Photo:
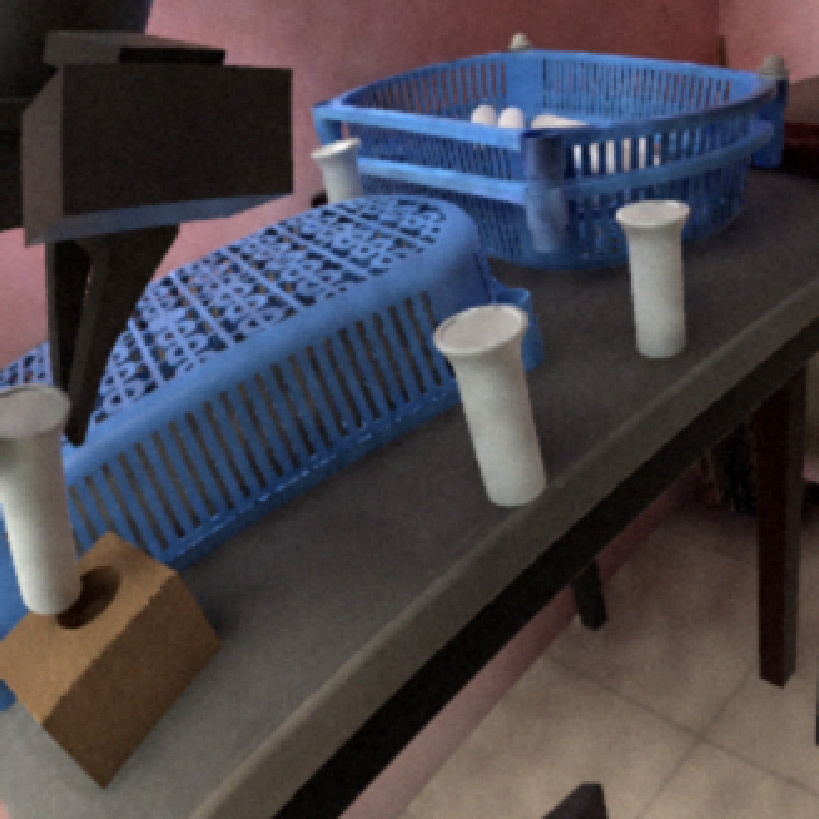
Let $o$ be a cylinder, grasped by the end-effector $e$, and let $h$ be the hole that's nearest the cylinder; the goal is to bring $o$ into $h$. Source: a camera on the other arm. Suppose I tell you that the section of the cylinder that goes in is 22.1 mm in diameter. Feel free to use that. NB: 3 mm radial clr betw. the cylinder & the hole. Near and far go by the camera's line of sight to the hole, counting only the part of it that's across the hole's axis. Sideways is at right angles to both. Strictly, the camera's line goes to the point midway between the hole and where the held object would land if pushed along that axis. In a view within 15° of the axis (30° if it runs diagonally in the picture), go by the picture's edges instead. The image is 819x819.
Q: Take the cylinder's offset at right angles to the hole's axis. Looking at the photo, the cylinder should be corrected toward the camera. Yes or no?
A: Yes
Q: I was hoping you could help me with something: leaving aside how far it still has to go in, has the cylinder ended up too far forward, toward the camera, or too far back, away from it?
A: back
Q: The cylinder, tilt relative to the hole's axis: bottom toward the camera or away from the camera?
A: Away
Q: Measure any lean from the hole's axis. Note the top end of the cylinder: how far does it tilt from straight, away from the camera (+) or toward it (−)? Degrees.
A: -16°
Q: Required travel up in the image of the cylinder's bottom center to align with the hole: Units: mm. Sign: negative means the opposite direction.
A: +9
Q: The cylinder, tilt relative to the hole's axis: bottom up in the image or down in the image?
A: Down
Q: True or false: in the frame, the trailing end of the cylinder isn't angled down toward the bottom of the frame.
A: True
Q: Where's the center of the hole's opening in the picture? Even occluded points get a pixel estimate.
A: (87,596)
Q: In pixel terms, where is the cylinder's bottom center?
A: (52,591)
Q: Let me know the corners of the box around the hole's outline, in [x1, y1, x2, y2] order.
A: [56, 565, 120, 629]
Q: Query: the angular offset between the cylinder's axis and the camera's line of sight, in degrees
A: 50
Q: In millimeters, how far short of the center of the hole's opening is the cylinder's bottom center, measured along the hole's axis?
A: 6 mm
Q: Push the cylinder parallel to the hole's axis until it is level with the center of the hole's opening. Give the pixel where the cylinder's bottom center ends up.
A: (61,604)
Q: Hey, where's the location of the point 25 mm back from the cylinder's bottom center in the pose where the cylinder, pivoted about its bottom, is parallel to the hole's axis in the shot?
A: (13,533)
